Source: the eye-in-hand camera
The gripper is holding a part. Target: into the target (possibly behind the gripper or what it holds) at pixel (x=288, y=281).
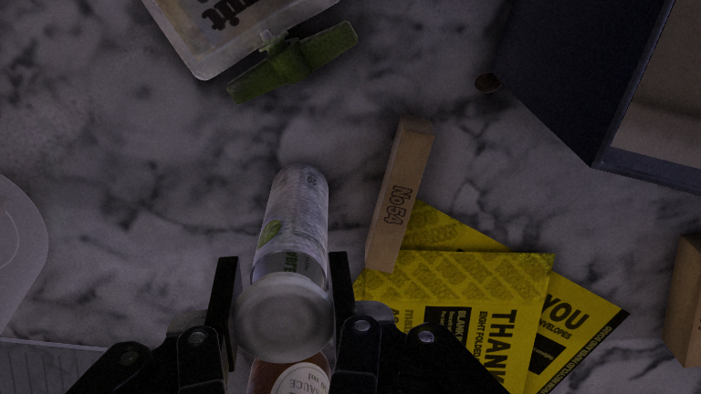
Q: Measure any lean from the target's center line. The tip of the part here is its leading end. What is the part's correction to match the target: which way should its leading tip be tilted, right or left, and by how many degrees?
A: Right, 4 degrees
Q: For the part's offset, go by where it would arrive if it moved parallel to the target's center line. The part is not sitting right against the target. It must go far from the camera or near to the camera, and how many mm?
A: Far from the camera, by 6.9 mm.
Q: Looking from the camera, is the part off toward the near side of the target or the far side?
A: Near side
